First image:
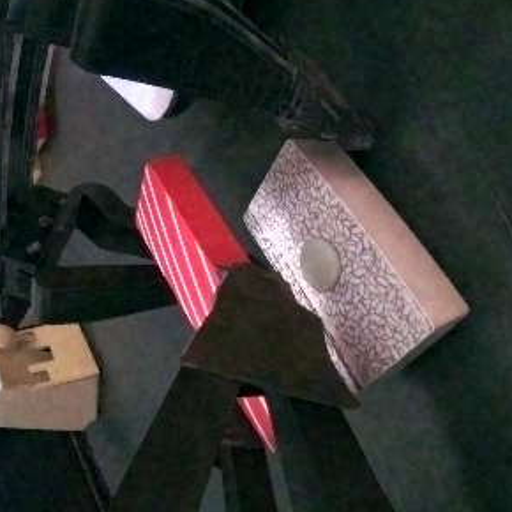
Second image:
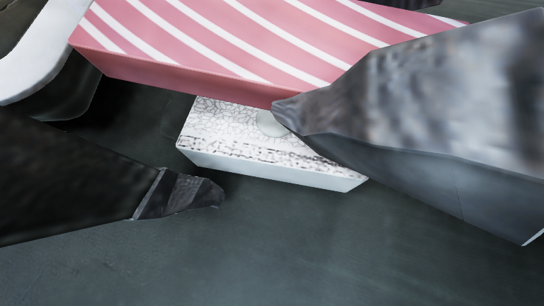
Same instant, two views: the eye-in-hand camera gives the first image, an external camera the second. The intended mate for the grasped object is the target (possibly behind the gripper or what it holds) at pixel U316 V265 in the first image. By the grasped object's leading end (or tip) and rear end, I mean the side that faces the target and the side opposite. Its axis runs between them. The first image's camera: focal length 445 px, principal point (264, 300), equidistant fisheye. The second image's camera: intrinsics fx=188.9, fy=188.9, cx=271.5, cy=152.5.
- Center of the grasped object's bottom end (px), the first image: (237, 290)
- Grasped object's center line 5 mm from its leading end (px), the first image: (220, 296)
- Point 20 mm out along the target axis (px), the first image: (261, 277)
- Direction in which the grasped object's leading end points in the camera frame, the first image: [0.78, -0.32, 0.53]
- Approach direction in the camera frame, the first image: [0.77, -0.20, 0.60]
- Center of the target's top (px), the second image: (276, 117)
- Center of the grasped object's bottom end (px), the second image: (276, 65)
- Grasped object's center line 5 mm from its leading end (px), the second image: (277, 49)
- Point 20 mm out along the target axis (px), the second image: (276, 76)
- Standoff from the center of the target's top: 26.4 mm
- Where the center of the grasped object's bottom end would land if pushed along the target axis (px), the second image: (275, 124)
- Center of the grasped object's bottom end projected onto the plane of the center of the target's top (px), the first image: (312, 273)

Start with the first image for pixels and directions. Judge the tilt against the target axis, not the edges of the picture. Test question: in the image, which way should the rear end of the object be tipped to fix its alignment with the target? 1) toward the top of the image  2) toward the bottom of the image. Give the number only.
1

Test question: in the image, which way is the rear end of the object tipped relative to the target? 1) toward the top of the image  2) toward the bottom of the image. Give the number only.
2

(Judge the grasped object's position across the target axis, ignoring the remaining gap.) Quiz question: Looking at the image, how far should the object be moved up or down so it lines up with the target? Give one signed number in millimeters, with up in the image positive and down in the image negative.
+1.8 mm

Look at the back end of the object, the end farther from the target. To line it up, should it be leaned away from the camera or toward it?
Toward it

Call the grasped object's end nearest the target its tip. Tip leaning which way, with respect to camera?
Toward the camera.

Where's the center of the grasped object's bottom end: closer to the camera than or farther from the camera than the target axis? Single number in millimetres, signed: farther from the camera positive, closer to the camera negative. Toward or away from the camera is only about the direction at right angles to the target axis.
+2.4

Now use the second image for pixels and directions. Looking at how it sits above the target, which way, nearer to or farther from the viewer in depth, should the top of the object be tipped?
Away from the viewer
